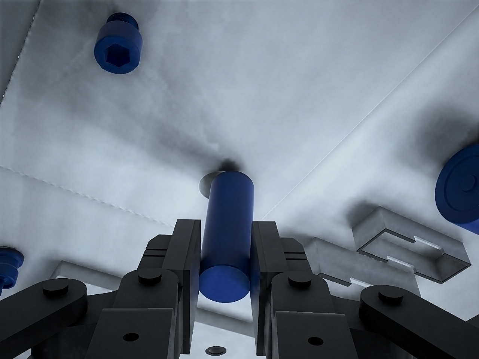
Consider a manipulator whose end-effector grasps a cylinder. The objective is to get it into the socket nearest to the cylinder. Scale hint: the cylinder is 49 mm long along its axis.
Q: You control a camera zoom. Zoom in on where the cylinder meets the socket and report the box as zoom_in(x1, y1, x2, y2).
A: zoom_in(90, 100, 330, 340)
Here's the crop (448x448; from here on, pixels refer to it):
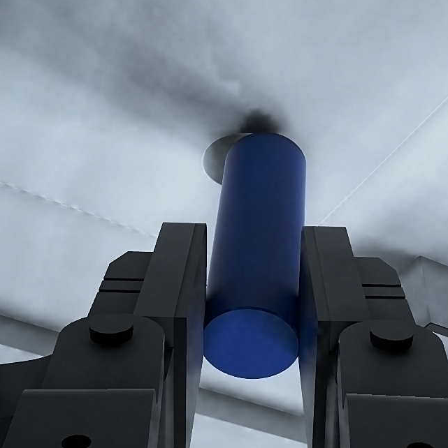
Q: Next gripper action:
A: Tilt the cylinder's tail end 4 degrees to the right and 12 degrees away from the viewer, pivoting on its leading end. Move the cylinder 4.3 mm to the left and 4.7 mm away from the viewer. Then guide it straight in.
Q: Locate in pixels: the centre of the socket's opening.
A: [244, 162]
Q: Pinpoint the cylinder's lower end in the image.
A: [265, 164]
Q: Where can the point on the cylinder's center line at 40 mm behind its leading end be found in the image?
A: [253, 305]
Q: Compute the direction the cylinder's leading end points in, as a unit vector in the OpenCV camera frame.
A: [0.04, -0.57, 0.82]
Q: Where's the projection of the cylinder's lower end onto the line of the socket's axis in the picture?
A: [244, 180]
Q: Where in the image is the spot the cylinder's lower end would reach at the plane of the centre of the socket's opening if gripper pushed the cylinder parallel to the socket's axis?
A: [265, 146]
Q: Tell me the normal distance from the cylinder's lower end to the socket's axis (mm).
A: 6.3 mm
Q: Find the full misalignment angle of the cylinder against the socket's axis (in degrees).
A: 13 degrees
